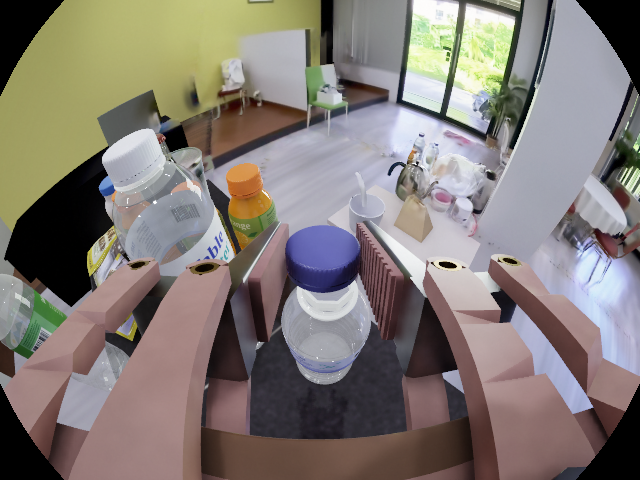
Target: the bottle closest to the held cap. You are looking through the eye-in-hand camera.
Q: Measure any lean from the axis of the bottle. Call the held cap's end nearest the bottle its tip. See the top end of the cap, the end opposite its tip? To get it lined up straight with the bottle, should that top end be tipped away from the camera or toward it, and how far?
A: Toward the camera, 14 degrees.

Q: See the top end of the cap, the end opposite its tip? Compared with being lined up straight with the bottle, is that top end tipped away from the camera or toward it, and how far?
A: Away from the camera, 14 degrees.

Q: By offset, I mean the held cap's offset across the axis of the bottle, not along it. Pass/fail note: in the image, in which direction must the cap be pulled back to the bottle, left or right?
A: Right

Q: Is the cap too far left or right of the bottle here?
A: left
